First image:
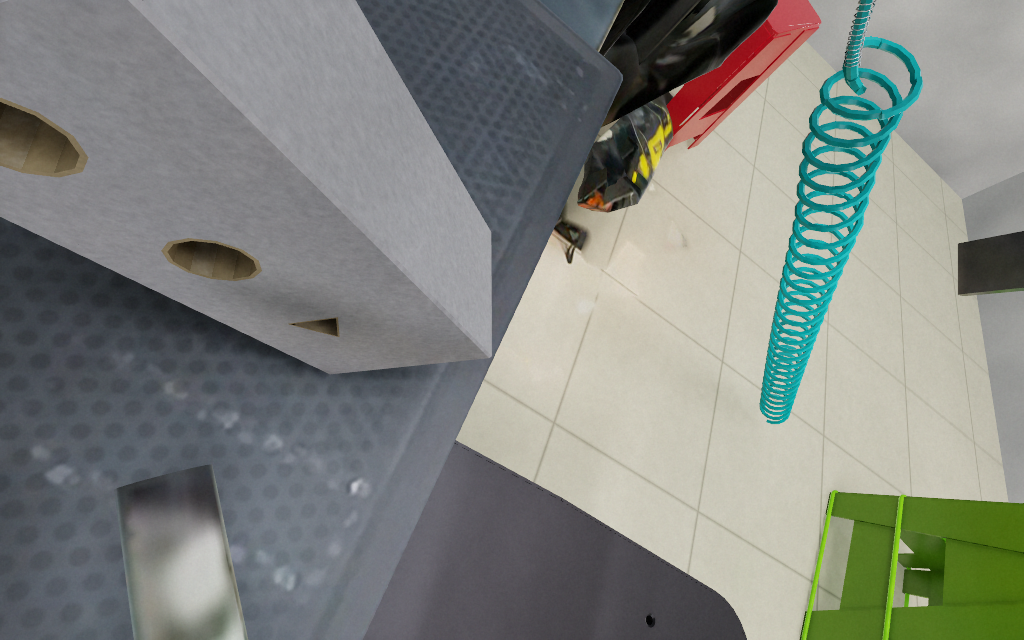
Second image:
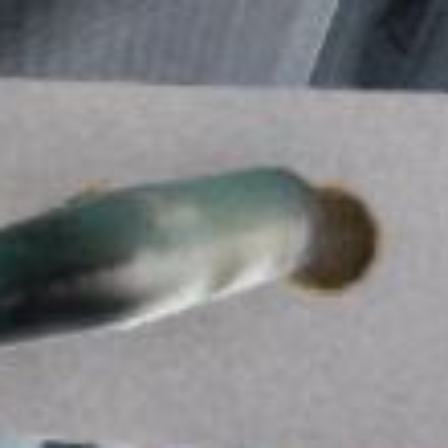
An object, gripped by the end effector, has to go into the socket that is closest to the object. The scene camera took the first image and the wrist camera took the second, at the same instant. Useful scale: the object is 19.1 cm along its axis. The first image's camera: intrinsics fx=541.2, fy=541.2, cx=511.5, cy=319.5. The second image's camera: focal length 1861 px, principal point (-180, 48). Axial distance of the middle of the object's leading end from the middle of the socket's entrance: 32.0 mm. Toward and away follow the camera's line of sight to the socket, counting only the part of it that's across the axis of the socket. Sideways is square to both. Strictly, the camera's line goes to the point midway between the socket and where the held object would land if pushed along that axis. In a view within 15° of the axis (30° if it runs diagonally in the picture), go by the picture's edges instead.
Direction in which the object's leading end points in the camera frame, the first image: [-0.26, -0.95, 0.17]
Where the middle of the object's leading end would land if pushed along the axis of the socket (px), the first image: (211, 260)
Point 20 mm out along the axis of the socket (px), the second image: (293, 228)
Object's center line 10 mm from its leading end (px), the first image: (177, 553)
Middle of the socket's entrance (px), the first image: (213, 261)
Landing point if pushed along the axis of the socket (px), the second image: (324, 237)

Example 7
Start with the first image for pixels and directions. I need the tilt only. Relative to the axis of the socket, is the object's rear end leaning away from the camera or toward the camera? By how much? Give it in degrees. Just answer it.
3° away
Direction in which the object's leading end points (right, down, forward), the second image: [0.63, -0.04, 0.77]
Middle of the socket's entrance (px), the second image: (323, 238)
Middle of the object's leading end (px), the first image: (165, 475)

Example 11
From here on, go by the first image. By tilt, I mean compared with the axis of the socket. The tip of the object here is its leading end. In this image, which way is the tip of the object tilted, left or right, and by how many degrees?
Left, 18 degrees

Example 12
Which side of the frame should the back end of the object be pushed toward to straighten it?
Left
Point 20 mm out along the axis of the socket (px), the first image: (186, 387)
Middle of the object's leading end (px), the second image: (274, 219)
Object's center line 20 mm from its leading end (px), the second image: (177, 242)
